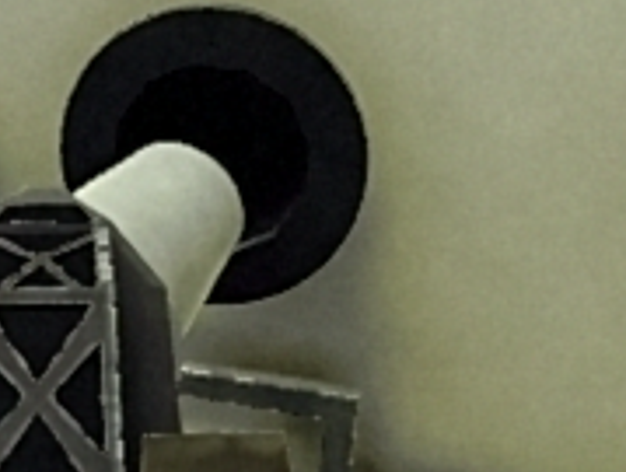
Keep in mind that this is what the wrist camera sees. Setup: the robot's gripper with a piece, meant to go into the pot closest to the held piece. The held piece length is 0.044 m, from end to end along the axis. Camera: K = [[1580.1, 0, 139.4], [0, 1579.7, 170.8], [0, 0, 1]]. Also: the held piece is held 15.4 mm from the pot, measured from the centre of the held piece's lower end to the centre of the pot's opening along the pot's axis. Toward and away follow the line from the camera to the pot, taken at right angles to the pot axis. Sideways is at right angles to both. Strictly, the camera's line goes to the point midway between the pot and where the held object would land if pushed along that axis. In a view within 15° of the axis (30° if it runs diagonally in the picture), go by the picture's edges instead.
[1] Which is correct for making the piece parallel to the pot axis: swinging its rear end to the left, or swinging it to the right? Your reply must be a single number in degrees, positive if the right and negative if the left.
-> +7.7
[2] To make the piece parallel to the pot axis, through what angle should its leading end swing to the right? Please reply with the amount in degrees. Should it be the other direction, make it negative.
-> -7.7
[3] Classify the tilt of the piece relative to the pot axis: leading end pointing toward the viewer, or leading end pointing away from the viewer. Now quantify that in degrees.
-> Toward, 19.7°
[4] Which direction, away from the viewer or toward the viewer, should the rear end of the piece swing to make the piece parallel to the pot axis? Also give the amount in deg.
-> Toward, 19.7°
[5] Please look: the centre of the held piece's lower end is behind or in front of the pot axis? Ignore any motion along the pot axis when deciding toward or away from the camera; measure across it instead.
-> Behind
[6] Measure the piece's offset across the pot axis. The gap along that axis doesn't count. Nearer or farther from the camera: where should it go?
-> nearer
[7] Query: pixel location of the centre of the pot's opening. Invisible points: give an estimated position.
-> (210, 159)
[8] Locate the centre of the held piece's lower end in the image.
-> (183, 201)
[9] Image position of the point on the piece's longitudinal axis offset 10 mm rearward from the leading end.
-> (152, 234)
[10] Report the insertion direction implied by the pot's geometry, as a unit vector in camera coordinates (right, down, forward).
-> [0.21, -0.29, 0.93]
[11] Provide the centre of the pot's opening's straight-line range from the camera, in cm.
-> 25.3 cm
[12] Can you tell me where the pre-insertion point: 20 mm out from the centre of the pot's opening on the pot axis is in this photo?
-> (187, 197)
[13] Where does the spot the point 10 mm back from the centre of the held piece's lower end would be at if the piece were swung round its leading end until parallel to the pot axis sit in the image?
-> (170, 222)
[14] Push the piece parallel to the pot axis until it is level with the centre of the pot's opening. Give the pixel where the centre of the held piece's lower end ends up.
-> (201, 171)
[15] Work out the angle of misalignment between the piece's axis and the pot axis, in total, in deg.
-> 21.1°
